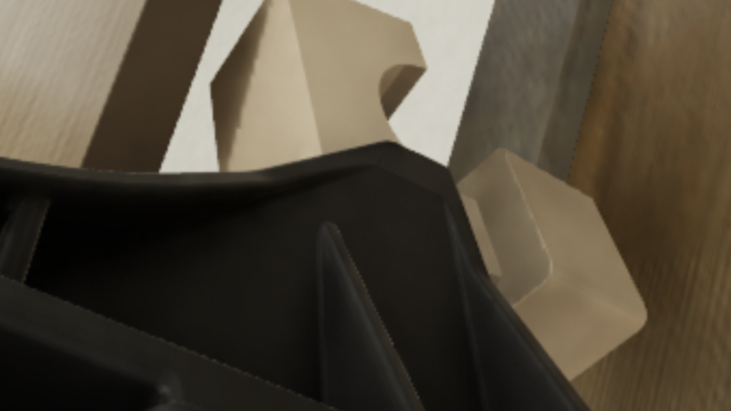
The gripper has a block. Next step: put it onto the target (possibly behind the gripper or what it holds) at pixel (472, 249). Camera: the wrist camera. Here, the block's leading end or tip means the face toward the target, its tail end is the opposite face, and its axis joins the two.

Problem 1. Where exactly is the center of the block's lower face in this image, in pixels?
[406, 189]

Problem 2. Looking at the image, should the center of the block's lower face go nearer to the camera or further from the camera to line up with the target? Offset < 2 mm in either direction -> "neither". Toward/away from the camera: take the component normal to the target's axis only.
Further

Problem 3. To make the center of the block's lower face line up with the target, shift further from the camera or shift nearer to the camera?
Further

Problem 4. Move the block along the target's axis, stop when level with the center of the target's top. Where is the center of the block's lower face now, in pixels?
[492, 233]

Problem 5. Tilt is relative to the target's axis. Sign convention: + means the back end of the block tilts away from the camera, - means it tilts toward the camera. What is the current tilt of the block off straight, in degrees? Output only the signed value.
+9

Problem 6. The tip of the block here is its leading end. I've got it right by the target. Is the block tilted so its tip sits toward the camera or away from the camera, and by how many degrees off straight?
Tip toward the camera, 9°

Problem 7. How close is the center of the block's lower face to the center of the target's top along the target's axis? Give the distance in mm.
23.2 mm

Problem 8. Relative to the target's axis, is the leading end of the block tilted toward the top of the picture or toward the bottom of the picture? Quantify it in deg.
Up, 8°

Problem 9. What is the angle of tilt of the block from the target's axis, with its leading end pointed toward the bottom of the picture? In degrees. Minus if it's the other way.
-8

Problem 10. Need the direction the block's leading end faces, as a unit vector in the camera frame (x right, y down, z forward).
[0.86, 0.34, 0.38]

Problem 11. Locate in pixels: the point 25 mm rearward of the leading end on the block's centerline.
[282, 149]
